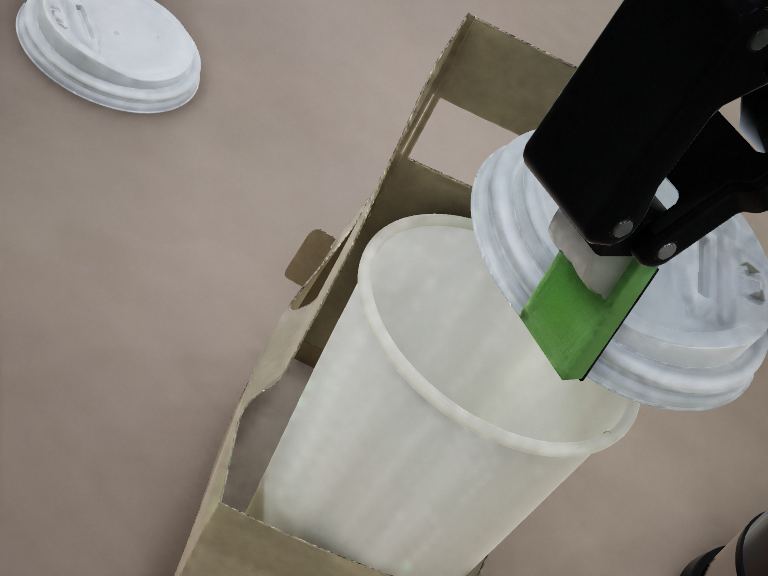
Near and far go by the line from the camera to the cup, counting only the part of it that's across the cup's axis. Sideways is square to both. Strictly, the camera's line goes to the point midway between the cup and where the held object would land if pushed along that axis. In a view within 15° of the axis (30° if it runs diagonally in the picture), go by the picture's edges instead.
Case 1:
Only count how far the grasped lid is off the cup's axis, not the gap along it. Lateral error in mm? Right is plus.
15.6 mm
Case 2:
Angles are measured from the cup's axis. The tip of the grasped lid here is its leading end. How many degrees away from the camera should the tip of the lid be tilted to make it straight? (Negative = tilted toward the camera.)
-3°
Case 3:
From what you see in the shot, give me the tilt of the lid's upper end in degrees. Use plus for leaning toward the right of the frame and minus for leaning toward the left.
4°
